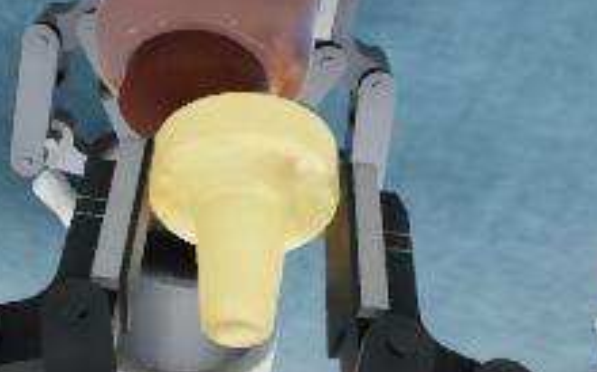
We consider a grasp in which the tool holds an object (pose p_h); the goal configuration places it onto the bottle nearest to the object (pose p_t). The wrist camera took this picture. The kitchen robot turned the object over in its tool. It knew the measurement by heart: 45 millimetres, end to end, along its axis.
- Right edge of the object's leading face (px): (335, 167)
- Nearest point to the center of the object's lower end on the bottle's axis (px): (182, 157)
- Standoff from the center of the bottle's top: 14.6 mm
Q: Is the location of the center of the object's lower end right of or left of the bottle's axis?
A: Right
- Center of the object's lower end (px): (244, 156)
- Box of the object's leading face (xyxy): [153, 91, 337, 210]
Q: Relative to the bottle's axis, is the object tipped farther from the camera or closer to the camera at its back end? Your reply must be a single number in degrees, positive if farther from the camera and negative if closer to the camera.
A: -1
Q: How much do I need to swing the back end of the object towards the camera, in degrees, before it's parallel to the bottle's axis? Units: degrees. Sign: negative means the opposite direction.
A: -1
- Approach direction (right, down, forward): [0.14, -0.81, 0.56]
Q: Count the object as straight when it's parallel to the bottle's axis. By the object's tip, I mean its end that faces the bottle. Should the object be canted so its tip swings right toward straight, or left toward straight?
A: Right
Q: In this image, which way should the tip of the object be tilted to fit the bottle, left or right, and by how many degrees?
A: Right, 3 degrees
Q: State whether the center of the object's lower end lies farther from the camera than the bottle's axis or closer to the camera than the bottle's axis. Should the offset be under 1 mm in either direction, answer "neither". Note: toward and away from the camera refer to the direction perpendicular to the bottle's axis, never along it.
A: Closer
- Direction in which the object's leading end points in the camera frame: [0.08, -0.81, 0.58]
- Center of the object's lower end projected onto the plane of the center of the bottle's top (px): (251, 109)
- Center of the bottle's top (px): (191, 111)
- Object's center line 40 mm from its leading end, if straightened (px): (224, 314)
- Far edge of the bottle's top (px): (186, 157)
